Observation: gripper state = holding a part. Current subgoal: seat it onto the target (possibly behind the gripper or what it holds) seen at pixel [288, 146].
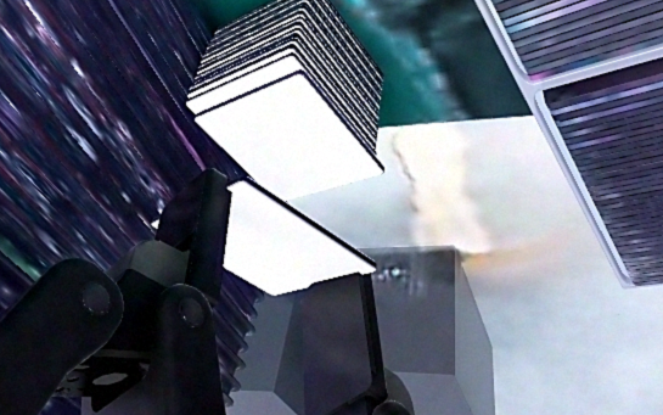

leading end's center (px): (261, 239)
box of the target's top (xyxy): [191, 71, 386, 204]
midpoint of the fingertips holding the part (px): (269, 232)
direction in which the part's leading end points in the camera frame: [0.22, -0.71, 0.66]
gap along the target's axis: 36 mm
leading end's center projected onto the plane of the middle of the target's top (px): (289, 146)
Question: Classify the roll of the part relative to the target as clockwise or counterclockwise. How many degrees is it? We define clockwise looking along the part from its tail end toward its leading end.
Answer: counterclockwise, 11°
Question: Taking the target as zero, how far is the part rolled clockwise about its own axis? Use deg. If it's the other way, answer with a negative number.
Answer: -11
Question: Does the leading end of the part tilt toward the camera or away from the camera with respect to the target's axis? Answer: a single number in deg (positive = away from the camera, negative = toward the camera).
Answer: -6
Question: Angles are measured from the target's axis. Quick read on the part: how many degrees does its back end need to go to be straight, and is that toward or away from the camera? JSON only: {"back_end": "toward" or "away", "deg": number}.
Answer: {"back_end": "toward", "deg": 6}
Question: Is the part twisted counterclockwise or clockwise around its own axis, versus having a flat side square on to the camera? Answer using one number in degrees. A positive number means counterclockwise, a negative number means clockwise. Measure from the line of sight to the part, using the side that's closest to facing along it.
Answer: -32
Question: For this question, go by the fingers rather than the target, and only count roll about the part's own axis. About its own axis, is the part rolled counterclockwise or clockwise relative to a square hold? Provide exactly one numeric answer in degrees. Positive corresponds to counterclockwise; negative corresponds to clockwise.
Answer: 0
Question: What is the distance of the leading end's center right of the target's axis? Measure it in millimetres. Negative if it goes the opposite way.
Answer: 0
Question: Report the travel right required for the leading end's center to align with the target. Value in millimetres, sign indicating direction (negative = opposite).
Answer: 0
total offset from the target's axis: 0 mm
